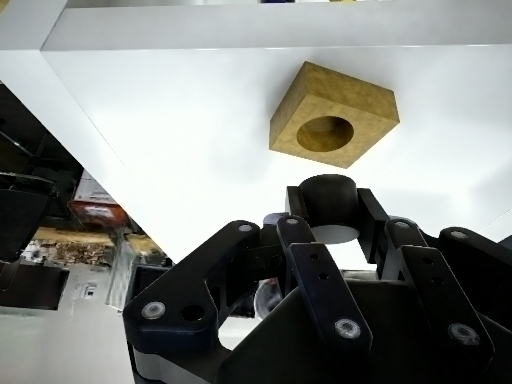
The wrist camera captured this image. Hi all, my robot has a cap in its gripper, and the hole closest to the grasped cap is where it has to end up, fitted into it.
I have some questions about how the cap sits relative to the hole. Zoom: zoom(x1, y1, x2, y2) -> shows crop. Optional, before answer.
zoom(260, 90, 450, 280)
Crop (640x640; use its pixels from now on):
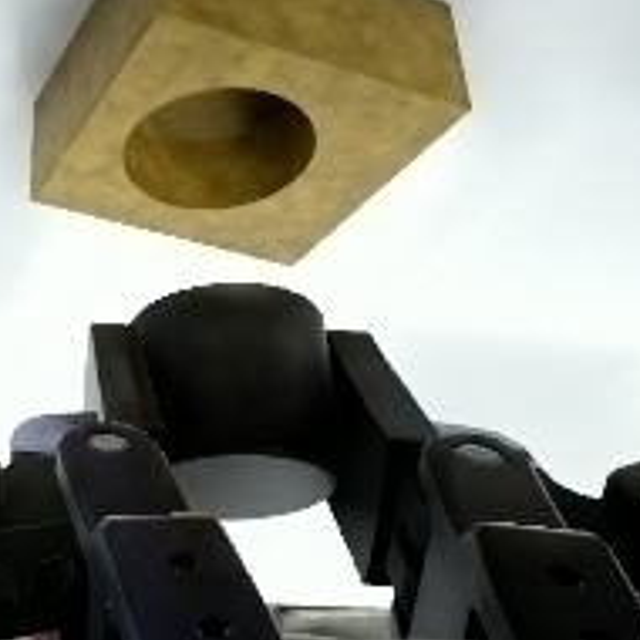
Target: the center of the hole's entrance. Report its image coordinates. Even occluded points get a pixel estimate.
(217, 153)
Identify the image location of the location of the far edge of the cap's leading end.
(226, 372)
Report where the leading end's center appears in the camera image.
(223, 330)
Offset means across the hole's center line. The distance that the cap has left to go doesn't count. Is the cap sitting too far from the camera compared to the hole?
Yes
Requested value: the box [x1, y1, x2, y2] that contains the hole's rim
[123, 87, 316, 209]
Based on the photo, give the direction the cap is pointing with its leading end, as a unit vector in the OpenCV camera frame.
[0.05, -0.89, 0.46]
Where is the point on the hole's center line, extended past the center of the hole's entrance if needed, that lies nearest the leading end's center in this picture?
(227, 314)
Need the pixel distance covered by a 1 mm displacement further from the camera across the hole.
3.8
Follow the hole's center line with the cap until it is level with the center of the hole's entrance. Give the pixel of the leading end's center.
(213, 171)
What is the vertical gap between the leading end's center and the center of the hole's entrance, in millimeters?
30.9
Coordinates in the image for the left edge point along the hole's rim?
(121, 162)
